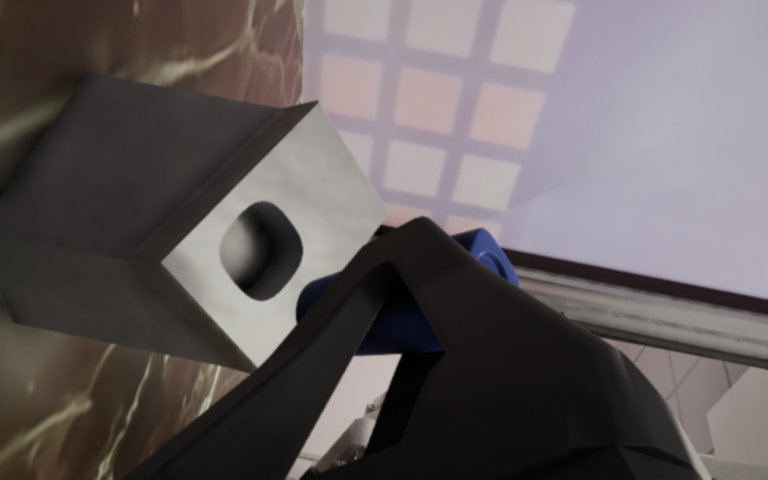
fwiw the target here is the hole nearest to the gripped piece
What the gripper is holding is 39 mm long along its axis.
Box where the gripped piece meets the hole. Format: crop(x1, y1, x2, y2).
crop(120, 90, 510, 480)
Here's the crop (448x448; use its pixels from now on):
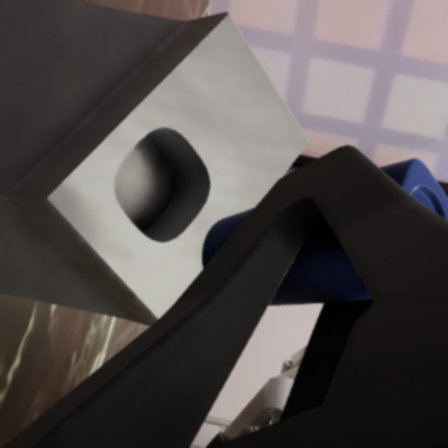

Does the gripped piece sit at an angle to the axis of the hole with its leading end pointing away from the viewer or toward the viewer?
Toward

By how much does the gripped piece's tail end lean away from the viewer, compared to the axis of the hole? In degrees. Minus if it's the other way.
4

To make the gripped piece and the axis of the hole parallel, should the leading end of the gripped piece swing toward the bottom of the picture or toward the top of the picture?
Up

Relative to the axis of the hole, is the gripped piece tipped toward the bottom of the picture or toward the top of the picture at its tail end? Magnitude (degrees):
Up, 14 degrees

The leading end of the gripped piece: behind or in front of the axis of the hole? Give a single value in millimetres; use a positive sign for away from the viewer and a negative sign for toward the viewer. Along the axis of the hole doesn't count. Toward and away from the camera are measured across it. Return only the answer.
-3.7

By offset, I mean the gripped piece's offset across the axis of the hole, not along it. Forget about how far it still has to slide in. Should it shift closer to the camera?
No

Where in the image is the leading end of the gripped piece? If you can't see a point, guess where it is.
x=234, y=262

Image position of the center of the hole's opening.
x=164, y=185

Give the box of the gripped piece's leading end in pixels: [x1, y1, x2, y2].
[200, 217, 265, 307]

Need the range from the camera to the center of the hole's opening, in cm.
15.3 cm

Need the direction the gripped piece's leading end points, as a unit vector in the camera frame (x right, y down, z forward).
[-0.76, 0.22, 0.61]

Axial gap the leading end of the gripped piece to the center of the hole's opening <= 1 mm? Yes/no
No

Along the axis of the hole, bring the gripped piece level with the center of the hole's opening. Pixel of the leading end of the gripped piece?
x=142, y=248

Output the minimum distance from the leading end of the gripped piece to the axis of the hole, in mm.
13.9 mm
